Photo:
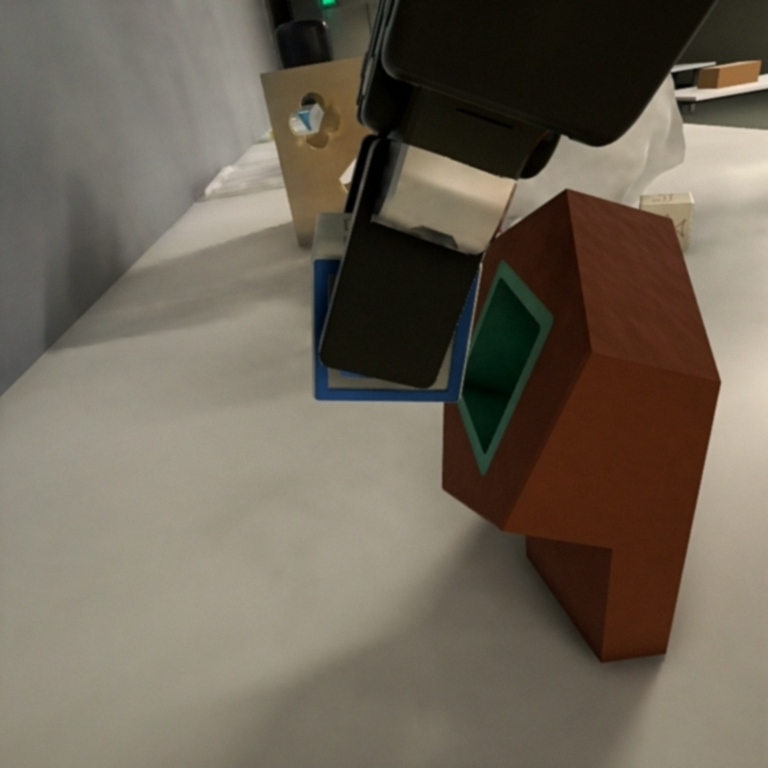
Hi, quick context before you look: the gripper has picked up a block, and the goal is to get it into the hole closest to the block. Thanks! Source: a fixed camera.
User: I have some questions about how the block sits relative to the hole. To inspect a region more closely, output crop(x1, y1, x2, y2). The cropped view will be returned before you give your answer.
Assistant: crop(190, 170, 620, 600)
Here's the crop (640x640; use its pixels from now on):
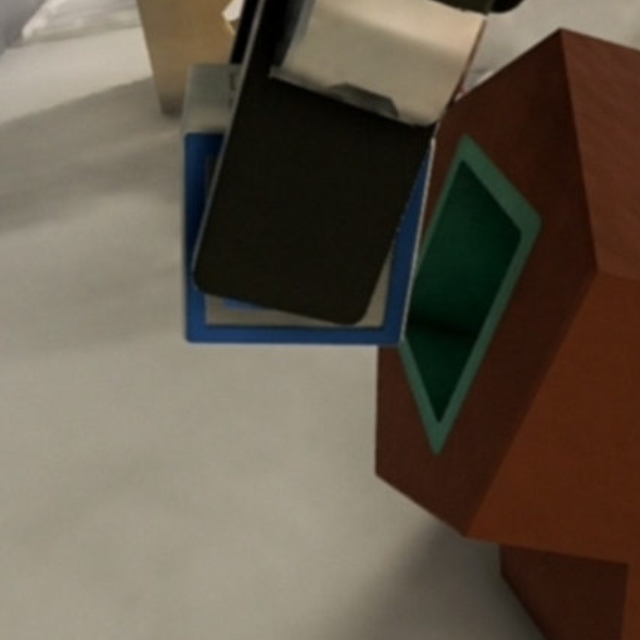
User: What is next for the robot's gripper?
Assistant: Tilt the block's rear end 11° toward the top of the picture and 3° to the near side, pivoting on its leading end. Roll it 3° counterclockwise, as seen from its rear end. Move the block 9.9 mm toward the bottom of the picture and 3.0 mm to the far side. Then guide it straight in.
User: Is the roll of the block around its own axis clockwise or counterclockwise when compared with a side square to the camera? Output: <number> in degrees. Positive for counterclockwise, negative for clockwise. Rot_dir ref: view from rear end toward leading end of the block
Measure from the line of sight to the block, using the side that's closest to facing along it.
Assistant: -23
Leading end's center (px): (397, 203)
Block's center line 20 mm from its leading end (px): (258, 199)
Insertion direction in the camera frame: [0.96, 0.20, 0.18]
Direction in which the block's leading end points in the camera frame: [1.00, 0.01, 0.09]
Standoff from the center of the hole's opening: 12.0 mm
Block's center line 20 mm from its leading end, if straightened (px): (262, 171)
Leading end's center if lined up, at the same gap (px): (376, 268)
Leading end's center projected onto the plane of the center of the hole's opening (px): (474, 221)
